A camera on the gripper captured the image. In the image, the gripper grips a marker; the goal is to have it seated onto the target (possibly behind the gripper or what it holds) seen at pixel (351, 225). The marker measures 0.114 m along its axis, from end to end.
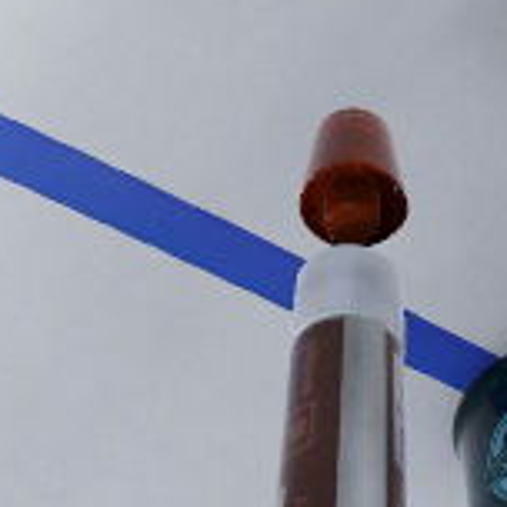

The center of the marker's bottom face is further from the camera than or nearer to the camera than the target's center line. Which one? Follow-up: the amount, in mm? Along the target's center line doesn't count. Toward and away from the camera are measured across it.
8 mm further
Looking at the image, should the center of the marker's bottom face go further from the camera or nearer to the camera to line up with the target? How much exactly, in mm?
8 mm nearer
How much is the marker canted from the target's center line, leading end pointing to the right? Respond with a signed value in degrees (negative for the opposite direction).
+1
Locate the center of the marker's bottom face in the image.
(349, 286)
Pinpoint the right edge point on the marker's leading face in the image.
(403, 287)
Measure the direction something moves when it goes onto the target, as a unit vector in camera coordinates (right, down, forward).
[0.03, -0.69, 0.72]
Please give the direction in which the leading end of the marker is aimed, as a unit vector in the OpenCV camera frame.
[0.04, -0.70, 0.71]
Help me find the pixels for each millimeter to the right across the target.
6.0
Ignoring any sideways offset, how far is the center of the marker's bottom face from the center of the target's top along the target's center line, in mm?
6 mm
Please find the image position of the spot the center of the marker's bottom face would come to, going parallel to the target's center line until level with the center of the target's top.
(350, 264)
